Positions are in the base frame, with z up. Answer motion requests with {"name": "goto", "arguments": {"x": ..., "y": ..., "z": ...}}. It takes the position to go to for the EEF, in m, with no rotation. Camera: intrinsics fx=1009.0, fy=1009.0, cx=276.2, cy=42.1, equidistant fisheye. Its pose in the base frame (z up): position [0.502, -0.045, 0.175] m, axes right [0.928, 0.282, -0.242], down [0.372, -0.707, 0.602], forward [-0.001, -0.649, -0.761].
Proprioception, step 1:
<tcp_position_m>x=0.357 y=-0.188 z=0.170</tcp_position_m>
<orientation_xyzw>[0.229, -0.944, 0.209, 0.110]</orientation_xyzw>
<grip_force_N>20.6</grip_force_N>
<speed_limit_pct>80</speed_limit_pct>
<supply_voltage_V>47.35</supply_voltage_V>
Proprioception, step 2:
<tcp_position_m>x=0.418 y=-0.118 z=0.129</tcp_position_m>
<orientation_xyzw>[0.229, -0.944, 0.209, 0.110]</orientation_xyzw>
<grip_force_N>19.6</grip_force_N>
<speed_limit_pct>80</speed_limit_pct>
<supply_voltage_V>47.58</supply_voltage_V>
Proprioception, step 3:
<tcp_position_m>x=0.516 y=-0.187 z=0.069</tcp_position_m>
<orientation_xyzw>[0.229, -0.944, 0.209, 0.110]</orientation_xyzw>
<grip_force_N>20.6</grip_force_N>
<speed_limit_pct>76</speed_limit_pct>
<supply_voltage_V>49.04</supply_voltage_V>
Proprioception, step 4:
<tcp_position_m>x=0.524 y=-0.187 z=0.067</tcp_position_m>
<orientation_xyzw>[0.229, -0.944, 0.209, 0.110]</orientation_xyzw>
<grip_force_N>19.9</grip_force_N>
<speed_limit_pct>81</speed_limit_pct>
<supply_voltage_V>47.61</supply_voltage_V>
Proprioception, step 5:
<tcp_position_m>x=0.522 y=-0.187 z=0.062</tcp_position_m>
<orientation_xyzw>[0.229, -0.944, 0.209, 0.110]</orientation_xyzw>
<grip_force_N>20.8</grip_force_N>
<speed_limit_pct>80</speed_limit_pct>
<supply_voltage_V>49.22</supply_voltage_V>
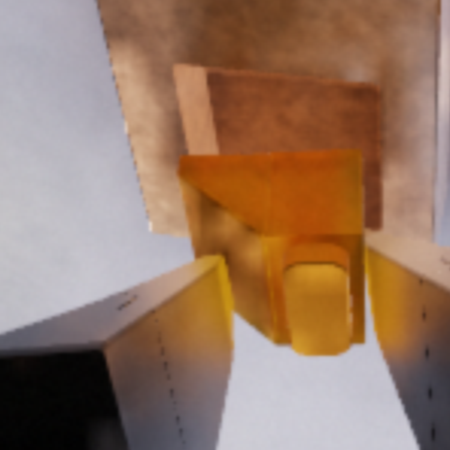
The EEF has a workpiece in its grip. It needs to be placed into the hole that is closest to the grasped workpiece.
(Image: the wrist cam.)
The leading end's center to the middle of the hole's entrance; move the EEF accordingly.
{"name": "goto", "arguments": {"x": 0.518, "y": -0.175, "z": 0.058}}
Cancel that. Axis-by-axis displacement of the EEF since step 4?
x=-0.002 y=0.000 z=-0.005
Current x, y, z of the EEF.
x=0.522 y=-0.187 z=0.062
